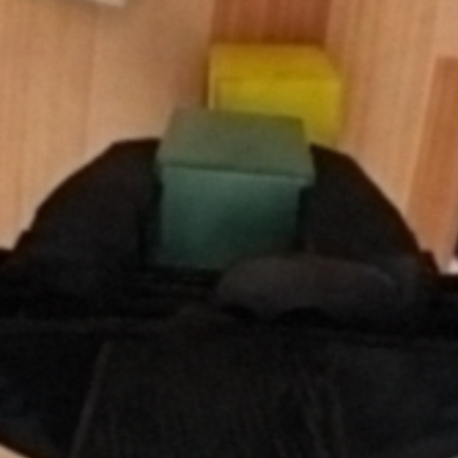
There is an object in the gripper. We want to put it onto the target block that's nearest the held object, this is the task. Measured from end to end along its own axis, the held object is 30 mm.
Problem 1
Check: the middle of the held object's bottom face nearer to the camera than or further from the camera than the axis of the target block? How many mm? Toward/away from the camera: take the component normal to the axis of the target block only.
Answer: Further, 1.2 mm
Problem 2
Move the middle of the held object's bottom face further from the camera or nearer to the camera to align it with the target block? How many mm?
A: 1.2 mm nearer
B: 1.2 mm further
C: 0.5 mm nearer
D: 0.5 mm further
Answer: A
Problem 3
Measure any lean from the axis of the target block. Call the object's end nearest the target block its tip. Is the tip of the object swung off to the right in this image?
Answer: Yes.
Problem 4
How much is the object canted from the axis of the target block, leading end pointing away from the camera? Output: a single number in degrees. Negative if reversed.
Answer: -0.1
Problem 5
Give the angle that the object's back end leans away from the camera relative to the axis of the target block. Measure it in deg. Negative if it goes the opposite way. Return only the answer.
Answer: +0.1
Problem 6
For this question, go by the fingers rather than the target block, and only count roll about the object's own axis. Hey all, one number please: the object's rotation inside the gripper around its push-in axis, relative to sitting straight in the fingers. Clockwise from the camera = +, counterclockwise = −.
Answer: 2.9°
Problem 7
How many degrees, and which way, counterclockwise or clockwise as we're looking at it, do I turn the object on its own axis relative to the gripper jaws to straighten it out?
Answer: 2.9 degrees counterclockwise
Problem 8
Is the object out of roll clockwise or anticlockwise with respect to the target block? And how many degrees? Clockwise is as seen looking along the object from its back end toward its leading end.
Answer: Clockwise, 3.7 deg
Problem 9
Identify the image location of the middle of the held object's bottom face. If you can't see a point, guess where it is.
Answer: [231, 170]
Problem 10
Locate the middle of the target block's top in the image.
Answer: [276, 137]
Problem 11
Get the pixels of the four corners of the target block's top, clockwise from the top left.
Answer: [214, 75], [344, 76], [334, 193], [210, 194]
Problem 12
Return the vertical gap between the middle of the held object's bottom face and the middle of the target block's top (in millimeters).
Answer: 10.2 mm
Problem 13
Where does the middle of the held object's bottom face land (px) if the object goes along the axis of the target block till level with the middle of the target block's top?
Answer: [228, 153]
